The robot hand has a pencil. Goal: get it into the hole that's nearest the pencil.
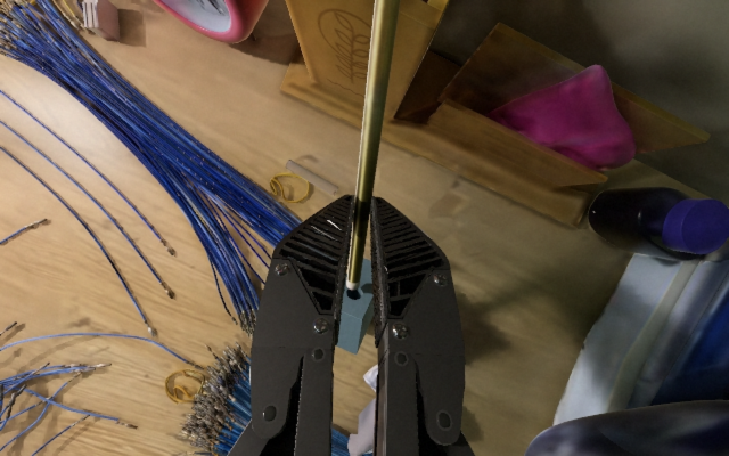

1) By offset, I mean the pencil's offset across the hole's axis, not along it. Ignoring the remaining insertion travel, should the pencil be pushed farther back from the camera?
No.
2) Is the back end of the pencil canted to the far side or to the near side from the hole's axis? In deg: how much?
4 degrees to the far side
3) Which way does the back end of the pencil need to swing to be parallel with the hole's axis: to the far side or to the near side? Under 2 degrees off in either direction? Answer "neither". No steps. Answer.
near side
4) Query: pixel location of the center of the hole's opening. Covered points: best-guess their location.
[354, 292]
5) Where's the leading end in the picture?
[352, 285]
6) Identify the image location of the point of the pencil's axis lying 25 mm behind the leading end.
[356, 257]
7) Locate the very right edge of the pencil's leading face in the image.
[359, 286]
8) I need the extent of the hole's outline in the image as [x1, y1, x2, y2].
[346, 286, 362, 299]
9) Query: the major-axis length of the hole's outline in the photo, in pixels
16
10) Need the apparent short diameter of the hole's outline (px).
13
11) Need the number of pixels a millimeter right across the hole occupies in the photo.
1.5
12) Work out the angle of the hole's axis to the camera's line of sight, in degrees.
37
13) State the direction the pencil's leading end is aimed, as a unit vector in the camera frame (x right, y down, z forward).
[-0.11, 0.81, 0.57]
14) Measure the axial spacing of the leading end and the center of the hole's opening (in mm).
5.0
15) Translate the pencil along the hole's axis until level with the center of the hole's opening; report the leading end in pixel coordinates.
[352, 290]
